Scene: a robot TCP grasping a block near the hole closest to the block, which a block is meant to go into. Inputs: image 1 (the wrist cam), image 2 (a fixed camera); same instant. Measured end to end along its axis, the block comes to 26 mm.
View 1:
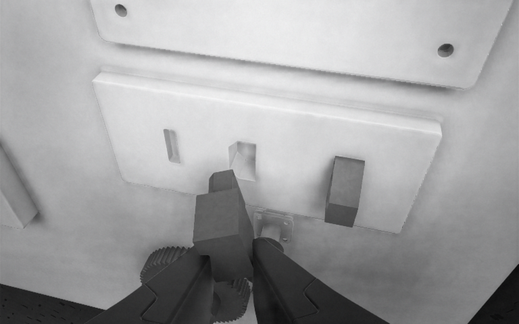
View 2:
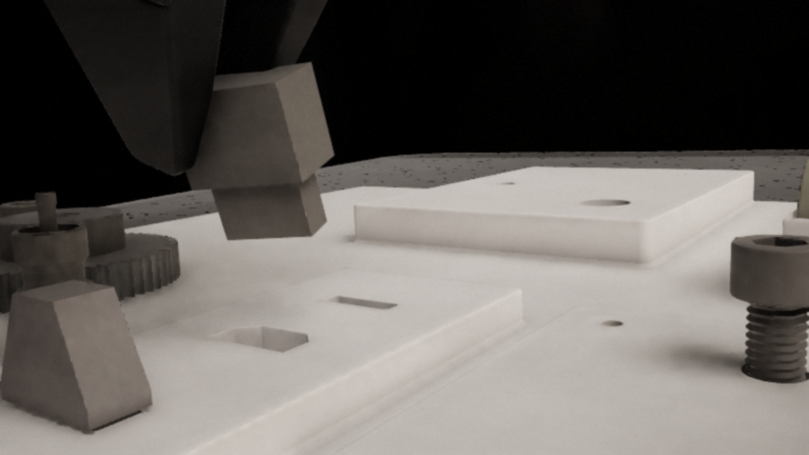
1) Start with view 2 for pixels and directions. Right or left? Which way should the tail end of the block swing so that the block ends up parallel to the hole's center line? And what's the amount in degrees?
12° right
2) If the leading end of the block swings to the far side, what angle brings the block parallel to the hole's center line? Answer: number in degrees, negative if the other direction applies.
-12
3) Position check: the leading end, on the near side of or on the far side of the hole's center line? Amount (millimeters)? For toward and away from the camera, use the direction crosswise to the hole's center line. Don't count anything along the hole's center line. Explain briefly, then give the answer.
View 2: leading end at (279, 228), hole at (261, 336)
View 1: leading end at (227, 189), hole at (242, 161)
Let g be the gap along the axis, d the offset away from view 2's camera, and s the offset to the right in view 2
s ≈ 4.3 mm
In view 2 it looks 18.0 mm out along the axis: 0.96 g + 0.28 d = 18.0
In view 1 it looks -1.5 mm across the axis (right is positive): -0.49 d - 0.87 s = -1.5
Solving: g = 20.1 mm, d = -4.6 mm
Answer: 4.6 mm to the near side
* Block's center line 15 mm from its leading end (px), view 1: (226, 227)
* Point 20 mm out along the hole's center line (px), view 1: (227, 201)
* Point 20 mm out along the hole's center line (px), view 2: (254, 226)
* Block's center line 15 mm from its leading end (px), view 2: (255, 145)
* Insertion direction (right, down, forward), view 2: [0.04, 0.99, 0.16]
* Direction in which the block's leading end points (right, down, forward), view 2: [0.20, 0.90, 0.38]
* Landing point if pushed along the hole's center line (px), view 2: (286, 341)
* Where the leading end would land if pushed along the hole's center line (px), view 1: (243, 149)
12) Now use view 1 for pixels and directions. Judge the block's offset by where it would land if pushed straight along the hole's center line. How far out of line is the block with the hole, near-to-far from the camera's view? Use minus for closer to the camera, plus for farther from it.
-6.0 mm
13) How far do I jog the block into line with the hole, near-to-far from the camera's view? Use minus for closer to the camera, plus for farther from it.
+6.0 mm
